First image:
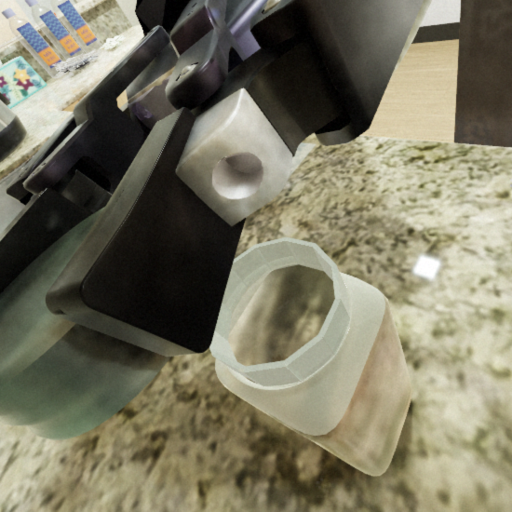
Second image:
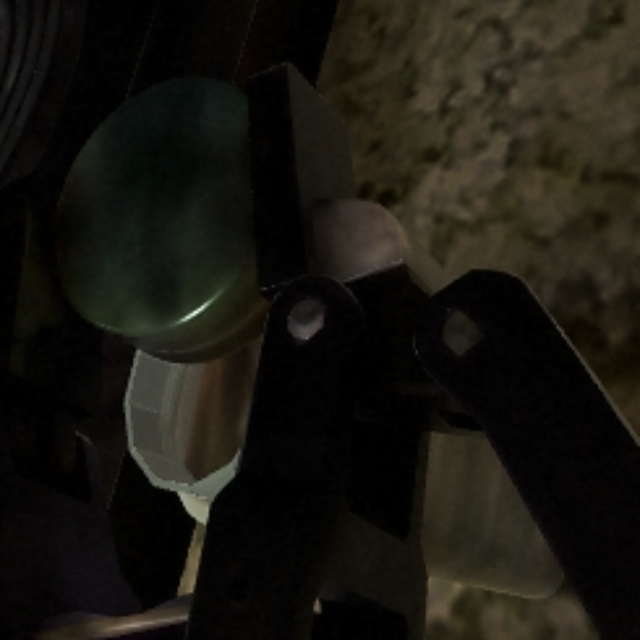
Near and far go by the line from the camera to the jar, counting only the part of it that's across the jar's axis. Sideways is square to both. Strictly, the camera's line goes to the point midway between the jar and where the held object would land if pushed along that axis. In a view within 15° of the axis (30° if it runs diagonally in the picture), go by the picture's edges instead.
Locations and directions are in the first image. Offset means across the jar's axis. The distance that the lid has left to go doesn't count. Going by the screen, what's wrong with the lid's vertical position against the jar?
It's low

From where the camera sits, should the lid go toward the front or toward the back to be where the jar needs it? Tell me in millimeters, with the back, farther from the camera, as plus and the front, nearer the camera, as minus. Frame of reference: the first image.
-10.3 mm

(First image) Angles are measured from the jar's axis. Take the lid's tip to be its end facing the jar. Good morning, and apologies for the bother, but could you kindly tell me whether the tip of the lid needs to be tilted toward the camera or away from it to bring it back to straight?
Away

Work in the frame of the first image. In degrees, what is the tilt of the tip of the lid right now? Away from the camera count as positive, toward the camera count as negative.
-12°
